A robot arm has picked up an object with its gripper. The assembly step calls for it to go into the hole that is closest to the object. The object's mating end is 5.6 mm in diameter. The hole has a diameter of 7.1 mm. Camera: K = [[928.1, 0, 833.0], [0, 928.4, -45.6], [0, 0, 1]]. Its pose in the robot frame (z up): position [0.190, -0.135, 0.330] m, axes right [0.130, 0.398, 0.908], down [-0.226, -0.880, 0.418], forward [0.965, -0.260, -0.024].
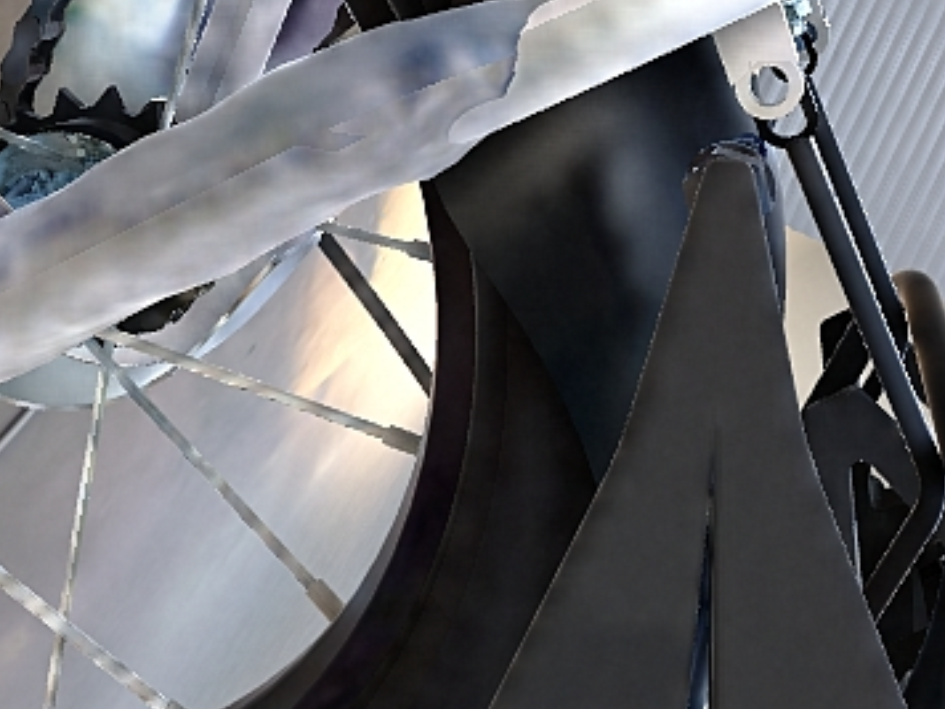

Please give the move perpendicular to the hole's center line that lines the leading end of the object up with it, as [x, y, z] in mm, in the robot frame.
[0.7, 3.8, -1.5]
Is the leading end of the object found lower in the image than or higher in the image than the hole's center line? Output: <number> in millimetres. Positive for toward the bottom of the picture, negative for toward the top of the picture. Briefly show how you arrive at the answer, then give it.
Leading end at [747, 152], hole at [768, 86]
Gap along the axis ≈ 27.1 mm
Pushed straight in, it lands at [767, 109]
Its miss has a component of 23.1 px toward the bottom of the picture
Scale that way ≈ 5.58 px/mm
Offset = 23.1 / 5.58 = 4.1 mm
Answer: +4.1
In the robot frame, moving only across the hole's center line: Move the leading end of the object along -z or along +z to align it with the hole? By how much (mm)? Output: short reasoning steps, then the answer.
Move right ≈ 0.2 mm, along [0.09, 0.41, 0.91]
Move toward the bottom of the picture ≈ -4.2 mm, along [-0.16, -0.90, 0.42]
z: 0.2 × 0.91 + -4.2 × 0.42 = -1.6 mm
Answer: 1.6 mm -z
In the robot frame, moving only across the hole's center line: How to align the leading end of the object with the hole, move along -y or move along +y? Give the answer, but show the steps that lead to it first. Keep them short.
Move right ≈ 0.2 mm, along [0.09, 0.41, 0.91]
Move toward the bottom of the picture ≈ -4.2 mm, along [-0.16, -0.90, 0.42]
y: 0.2 × 0.41 + -4.2 × -0.9 = 3.9 mm
Answer: +y
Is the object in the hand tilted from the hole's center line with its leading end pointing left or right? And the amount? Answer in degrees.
Unclear from this view: somewhere between 5° left and 25° right. I'd look again from closer, or from another side.
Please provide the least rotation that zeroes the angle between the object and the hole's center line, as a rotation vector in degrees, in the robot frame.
[0, 0, 1]
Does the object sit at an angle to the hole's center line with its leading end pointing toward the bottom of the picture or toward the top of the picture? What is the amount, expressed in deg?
Can't tell exactly from this view: somewhere between 14° up and 17° down. I'd look again from closer, or from another side.
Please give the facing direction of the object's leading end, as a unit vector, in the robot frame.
[0.98, -0.20, -0.01]
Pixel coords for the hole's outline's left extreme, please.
[748, 86]
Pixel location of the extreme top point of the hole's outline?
[768, 66]
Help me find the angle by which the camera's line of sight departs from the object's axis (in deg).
16
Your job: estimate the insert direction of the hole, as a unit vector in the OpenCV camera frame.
[0.04, -0.07, 1.00]
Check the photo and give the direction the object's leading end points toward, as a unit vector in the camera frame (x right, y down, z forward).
[0.04, -0.05, 1.00]
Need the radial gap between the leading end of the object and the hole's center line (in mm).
4.2
